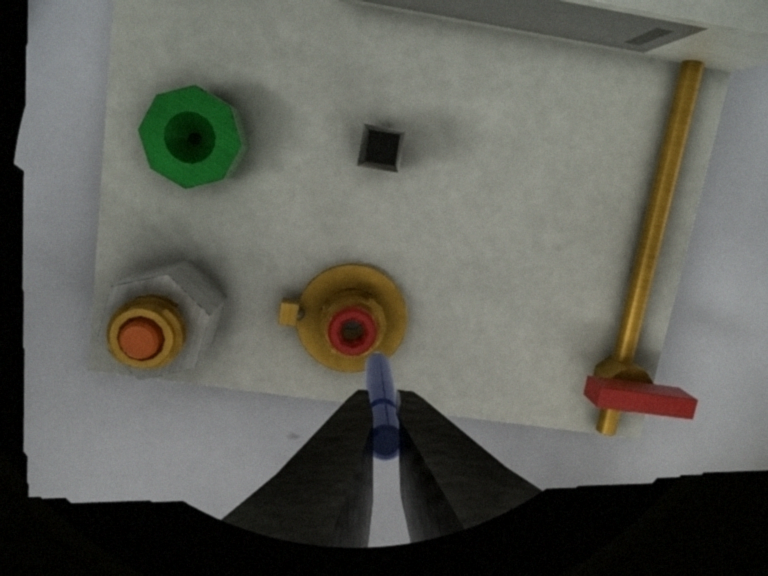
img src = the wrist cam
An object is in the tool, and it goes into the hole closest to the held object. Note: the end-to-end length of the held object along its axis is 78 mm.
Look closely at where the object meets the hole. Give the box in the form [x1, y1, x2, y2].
[320, 290, 440, 410]
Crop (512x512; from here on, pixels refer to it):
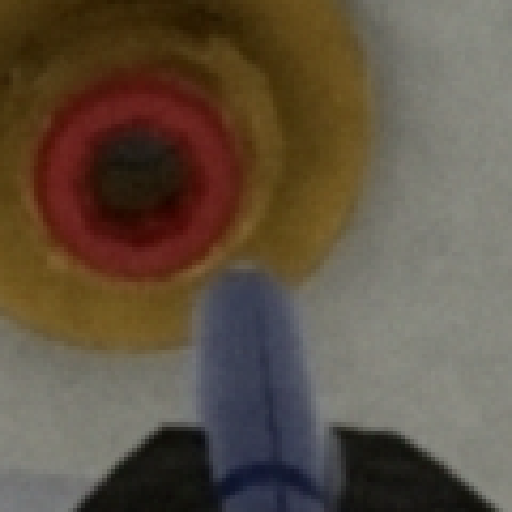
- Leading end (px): [242, 285]
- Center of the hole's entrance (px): [138, 183]
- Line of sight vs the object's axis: 13 degrees
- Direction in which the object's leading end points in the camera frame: [-0.04, -0.12, 0.99]
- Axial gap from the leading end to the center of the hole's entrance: 25.6 mm
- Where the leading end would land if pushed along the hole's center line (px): [227, 193]
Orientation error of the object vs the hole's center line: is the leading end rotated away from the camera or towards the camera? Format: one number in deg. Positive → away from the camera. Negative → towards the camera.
5
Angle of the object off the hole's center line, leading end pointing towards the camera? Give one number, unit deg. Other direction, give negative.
-5
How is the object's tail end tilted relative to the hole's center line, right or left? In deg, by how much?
Left, 1 degree
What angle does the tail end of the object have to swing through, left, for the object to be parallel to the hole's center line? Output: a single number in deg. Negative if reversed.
-1
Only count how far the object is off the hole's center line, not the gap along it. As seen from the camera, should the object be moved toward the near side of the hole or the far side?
near
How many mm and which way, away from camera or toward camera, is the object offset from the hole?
1.7 mm away from the camera.
